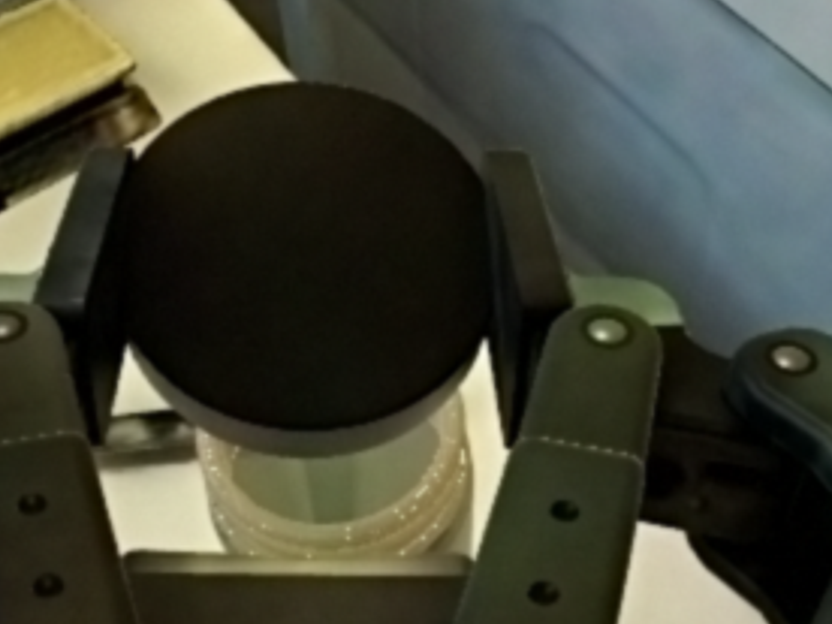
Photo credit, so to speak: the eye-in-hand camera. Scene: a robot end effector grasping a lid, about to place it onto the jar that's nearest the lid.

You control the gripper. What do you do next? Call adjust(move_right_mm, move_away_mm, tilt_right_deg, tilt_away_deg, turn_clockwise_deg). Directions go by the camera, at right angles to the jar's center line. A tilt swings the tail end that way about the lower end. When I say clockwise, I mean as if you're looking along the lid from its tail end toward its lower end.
adjust(-0.1, 0.0, -5, 14, 0)
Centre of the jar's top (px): (328, 420)
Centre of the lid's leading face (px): (303, 283)
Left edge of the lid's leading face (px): (117, 310)
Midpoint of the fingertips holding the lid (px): (305, 201)
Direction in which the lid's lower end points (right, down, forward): [0.00, 0.57, 0.82]
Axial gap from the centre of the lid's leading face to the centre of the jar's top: 37 mm
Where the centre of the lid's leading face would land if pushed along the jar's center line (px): (329, 420)
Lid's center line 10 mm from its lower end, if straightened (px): (294, 237)
